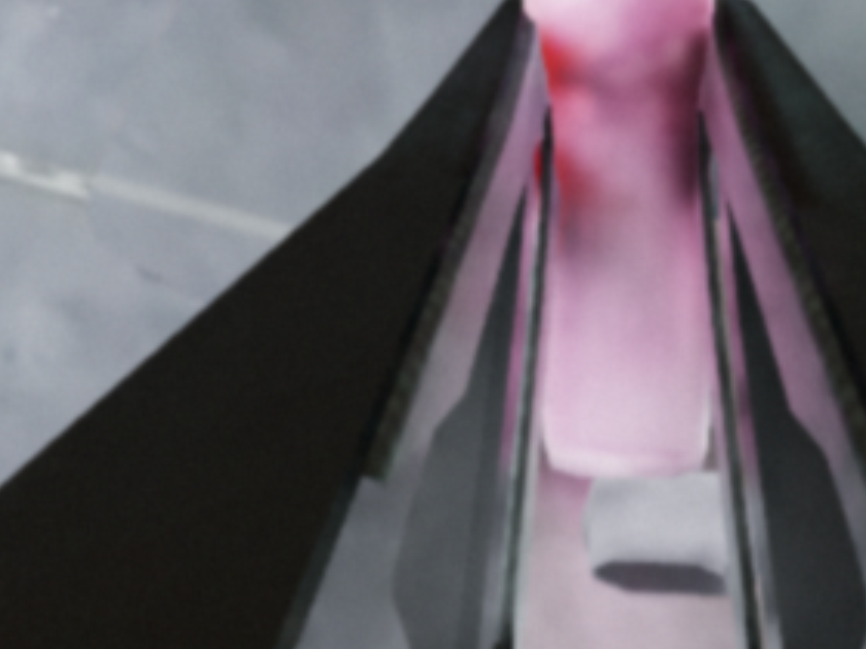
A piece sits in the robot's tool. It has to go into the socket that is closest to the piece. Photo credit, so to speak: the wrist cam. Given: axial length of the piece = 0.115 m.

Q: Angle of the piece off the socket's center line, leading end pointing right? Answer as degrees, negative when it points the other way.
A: 6
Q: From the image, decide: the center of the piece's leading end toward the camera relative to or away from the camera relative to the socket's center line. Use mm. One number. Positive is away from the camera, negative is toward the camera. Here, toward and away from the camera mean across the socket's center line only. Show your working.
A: Leading end at [625, 438], socket at [671, 529]
Gap along the axis ≈ 5.4 mm
Pushed straight in, it lands at [623, 458]
Its miss has a component of 55.4 px away from the camera
Scale that way ≈ 9.04 px/mm
Offset = 55.4 / 9.04 = 6.1 mm
=> 6.1
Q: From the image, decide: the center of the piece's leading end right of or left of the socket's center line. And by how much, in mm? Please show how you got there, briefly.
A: Leading end at [625, 438], socket at [671, 529]
Gap along the axis ≈ 5.4 mm
Pushed straight in, it lands at [623, 458]
Its miss has a component of 57.0 px left
Scale that way ≈ 8.13 px/mm
Offset = 57.0 / 8.13 = 7.0 mm
=> Left, 7.0 mm
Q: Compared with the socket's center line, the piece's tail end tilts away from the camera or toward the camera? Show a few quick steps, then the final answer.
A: If it were straight, the piece would be seen about 25° from end-on
It's seen about 38° from end-on
Its tail end leans 38 - 25 = 13° away from the camera, so its leading end points toward the camera
=> Away
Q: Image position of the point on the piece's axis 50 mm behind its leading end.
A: [618, 99]
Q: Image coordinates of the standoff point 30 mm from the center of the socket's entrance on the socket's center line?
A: [692, 400]
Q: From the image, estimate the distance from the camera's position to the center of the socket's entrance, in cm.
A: 14.2 cm
